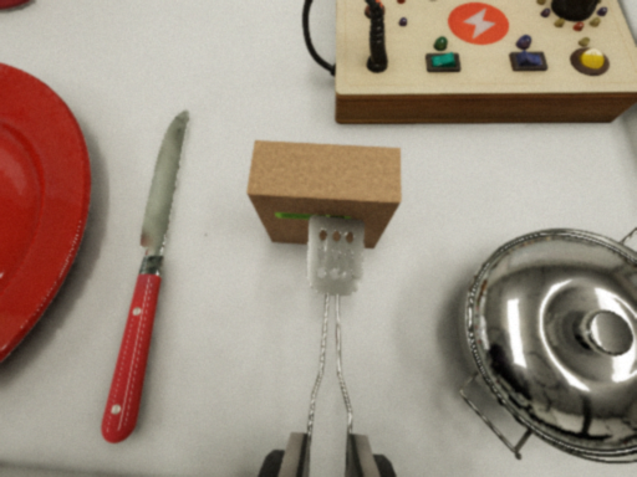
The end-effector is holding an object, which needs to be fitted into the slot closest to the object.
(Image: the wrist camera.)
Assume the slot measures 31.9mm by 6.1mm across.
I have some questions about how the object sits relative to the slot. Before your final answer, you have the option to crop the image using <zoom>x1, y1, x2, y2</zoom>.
<zoom>220, 190, 480, 450</zoom>
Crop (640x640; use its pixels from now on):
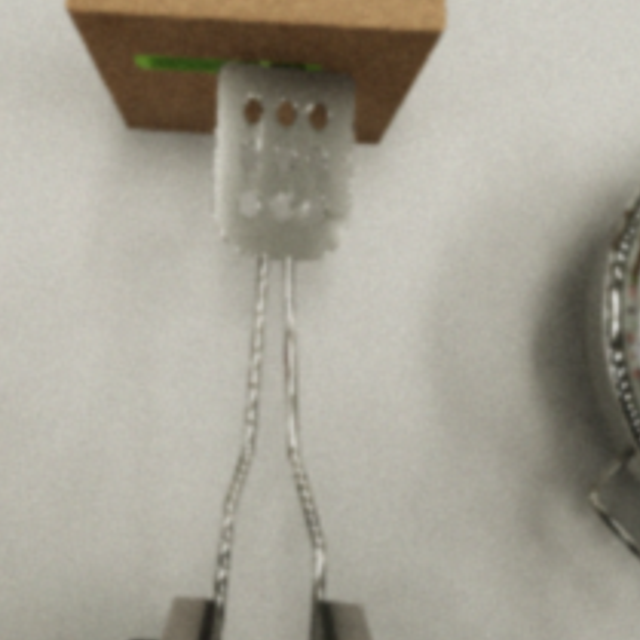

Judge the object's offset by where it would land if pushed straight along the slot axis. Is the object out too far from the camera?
No

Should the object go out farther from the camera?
Yes

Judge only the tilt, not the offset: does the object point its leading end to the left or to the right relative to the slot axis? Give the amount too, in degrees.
0°

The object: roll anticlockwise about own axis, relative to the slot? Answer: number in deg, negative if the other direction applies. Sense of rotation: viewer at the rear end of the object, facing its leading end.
-8

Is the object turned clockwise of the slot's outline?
Yes.

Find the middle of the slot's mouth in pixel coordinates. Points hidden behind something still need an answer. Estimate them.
(228, 66)

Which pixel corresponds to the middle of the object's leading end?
(288, 67)

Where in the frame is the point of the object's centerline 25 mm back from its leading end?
(282, 192)

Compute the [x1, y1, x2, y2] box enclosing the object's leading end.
[221, 59, 354, 75]

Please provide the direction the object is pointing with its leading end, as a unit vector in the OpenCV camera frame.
[0.06, -0.94, 0.32]

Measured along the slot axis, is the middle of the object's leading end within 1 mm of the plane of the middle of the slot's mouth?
Yes

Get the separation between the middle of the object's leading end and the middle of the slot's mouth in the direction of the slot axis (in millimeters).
0

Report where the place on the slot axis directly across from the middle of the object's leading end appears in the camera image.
(227, 68)

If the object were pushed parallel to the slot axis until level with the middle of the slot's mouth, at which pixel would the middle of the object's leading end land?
(288, 65)
